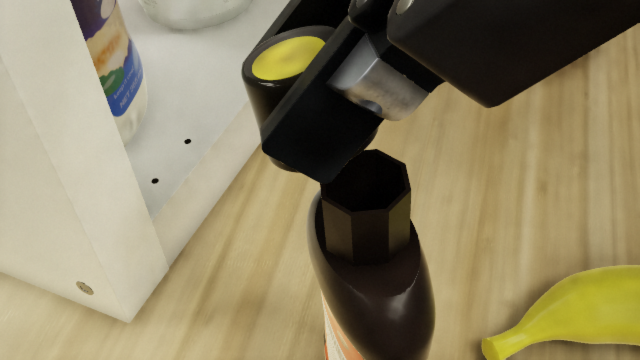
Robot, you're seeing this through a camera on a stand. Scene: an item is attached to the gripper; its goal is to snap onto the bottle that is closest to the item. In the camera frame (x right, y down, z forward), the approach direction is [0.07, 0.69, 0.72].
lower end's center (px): (322, 135)
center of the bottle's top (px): (364, 181)
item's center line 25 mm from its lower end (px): (294, 56)
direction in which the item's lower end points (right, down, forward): [0.29, 0.75, 0.60]
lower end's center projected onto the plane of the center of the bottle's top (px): (325, 166)
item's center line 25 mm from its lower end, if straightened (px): (316, 60)

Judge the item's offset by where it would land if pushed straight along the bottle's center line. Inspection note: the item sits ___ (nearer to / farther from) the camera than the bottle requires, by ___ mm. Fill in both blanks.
Farther from, 6.6 mm

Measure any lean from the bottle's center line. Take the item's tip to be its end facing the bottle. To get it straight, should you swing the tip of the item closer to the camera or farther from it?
farther

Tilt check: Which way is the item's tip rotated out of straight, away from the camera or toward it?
The tip is rotated 7.5° toward the camera.

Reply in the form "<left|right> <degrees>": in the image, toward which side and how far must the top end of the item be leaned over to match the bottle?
right 12.7

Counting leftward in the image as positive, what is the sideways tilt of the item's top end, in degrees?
12.7°
